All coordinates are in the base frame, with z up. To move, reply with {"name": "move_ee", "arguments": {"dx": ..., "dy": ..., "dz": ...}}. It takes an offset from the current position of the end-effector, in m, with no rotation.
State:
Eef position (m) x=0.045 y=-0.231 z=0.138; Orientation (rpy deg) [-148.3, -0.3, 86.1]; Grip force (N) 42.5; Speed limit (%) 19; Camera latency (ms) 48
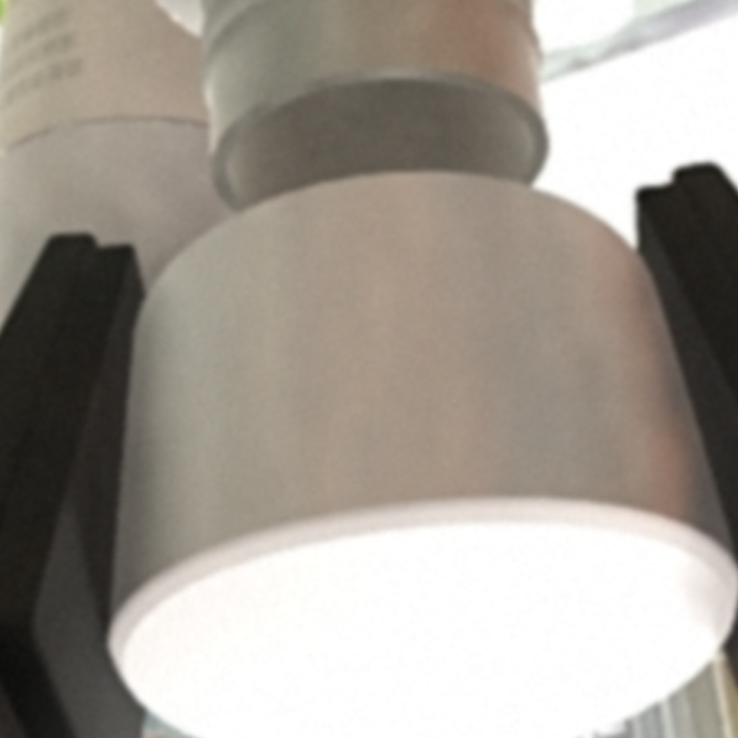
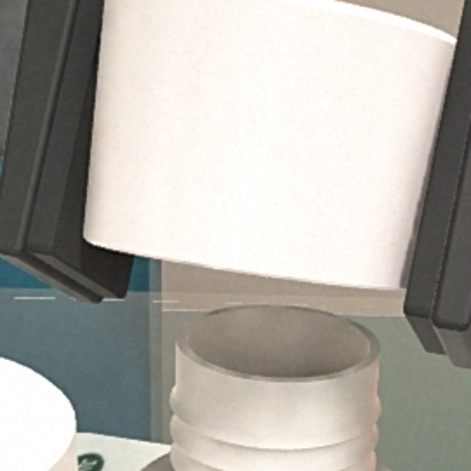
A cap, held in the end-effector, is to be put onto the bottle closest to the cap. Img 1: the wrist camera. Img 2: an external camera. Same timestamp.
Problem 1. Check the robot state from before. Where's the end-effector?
x=0.045 y=-0.231 z=0.138
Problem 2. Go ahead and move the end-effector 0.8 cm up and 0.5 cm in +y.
{"name": "move_ee", "arguments": {"dx": 0.000, "dy": 0.005, "dz": 0.008}}
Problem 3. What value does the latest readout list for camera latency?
48 ms
